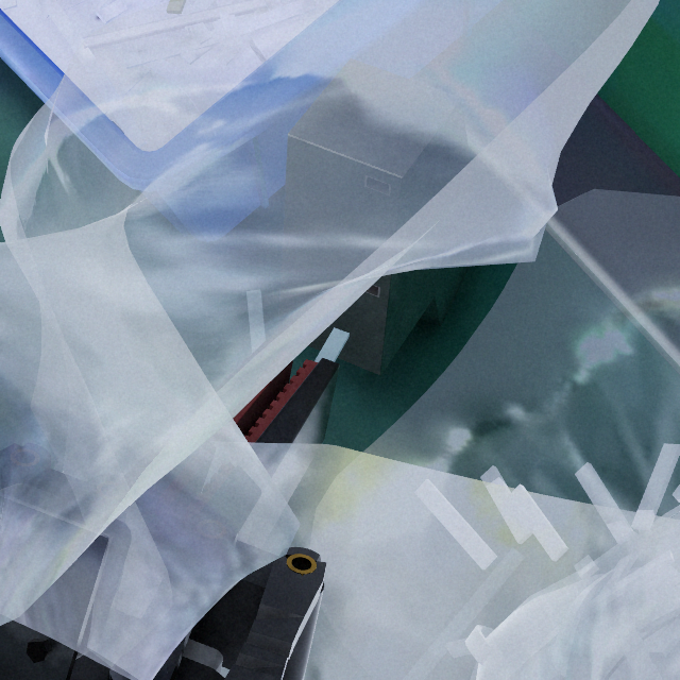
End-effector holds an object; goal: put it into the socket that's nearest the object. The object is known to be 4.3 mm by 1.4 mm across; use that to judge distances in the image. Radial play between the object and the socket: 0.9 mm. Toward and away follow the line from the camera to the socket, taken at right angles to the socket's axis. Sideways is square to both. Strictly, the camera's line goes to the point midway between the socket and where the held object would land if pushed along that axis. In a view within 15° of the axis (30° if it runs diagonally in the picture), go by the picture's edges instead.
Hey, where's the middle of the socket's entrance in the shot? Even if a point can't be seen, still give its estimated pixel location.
[367, 287]

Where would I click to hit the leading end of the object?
[341, 332]

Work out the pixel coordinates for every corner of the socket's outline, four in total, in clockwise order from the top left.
[357, 279], [378, 287], [377, 296], [356, 287]

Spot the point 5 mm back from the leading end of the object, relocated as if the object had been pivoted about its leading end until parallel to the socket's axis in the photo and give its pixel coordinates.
[332, 344]

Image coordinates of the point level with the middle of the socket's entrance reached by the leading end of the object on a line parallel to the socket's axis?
[373, 288]

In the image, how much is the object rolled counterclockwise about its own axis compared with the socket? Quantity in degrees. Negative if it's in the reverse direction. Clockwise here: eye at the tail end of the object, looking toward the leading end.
-2

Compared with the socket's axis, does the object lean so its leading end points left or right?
left

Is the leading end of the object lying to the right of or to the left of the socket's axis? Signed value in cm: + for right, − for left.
0.12

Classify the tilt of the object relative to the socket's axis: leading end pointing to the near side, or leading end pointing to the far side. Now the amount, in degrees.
far side, 3 deg

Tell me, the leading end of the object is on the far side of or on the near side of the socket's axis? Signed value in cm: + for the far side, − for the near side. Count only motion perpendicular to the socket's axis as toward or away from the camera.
-0.11

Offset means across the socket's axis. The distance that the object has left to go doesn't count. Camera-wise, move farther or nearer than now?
Farther

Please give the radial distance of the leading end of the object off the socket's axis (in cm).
0.17 cm

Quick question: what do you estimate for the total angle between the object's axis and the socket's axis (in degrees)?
5 deg
